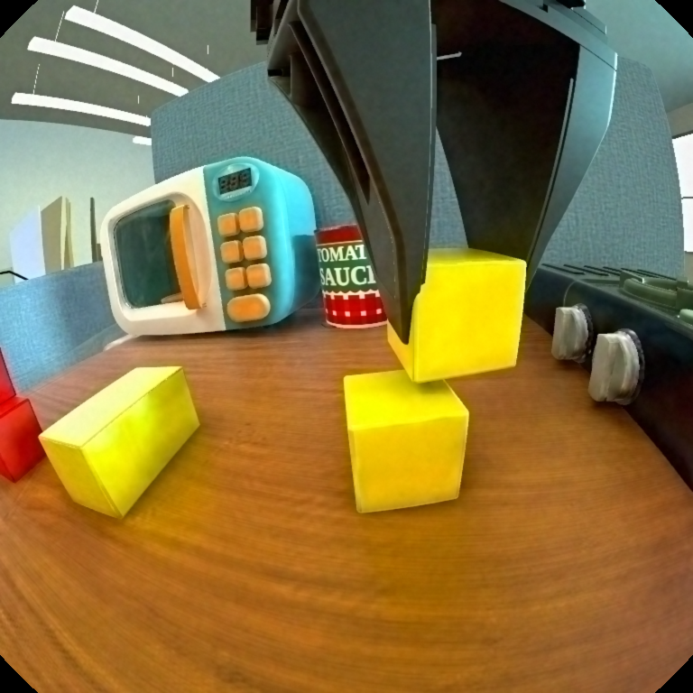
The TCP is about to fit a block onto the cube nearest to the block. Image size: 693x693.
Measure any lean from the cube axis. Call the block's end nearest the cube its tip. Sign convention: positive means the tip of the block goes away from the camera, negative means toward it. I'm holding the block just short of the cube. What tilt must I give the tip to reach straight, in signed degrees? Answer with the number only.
-4.1

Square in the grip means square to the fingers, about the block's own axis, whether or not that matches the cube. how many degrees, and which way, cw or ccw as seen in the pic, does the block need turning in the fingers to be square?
8.1° ccw

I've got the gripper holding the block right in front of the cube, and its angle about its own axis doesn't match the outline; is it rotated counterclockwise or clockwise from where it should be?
It's rotated 3.7° counterclockwise from where it should be.

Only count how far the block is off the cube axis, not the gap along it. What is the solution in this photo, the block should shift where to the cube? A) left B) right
A

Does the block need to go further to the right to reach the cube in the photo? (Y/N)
N

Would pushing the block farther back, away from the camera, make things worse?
Yes

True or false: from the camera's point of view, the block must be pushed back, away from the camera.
False

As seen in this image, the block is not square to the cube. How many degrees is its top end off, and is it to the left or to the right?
1.8 degrees, to the right
